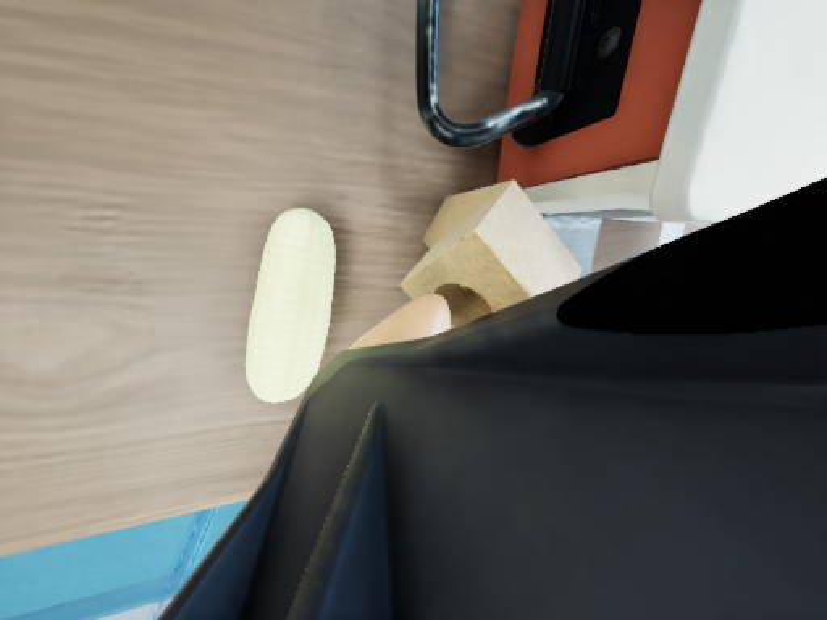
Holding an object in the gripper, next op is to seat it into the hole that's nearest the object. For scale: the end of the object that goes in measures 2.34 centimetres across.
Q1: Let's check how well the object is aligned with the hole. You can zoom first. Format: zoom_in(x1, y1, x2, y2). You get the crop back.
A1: zoom_in(320, 160, 540, 380)
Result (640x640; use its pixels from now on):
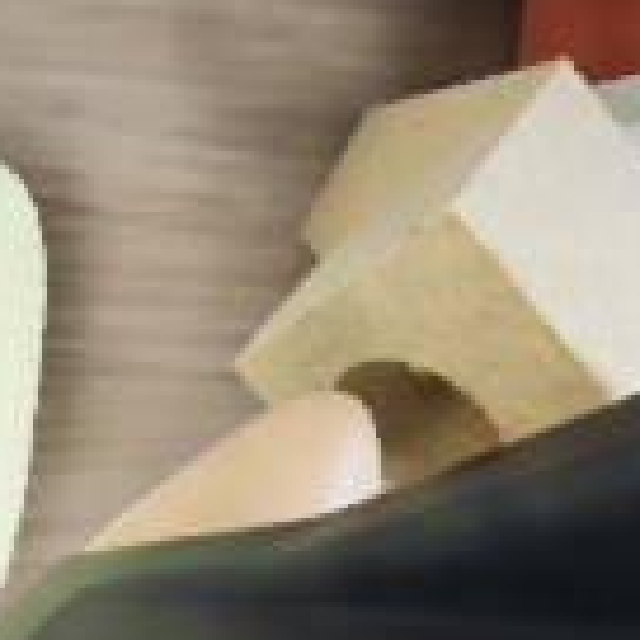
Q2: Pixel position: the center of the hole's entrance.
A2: [413, 435]
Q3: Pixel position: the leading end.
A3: [349, 401]
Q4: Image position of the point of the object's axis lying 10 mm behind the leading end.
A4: [307, 473]
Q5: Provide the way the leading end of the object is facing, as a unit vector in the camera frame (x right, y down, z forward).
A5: [0.49, -0.77, 0.41]
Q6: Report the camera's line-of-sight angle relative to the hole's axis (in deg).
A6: 51°
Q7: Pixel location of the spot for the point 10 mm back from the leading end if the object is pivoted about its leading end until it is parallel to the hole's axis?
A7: [305, 463]
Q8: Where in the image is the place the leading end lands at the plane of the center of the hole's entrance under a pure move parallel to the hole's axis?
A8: [393, 341]
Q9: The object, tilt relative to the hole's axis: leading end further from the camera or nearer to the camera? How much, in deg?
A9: nearer, 9°
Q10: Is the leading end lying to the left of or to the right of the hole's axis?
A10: left
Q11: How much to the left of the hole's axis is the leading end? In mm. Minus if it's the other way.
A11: +8.4
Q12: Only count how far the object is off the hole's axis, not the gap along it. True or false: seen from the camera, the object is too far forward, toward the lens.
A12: True
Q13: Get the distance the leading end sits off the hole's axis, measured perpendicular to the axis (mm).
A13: 15.1 mm
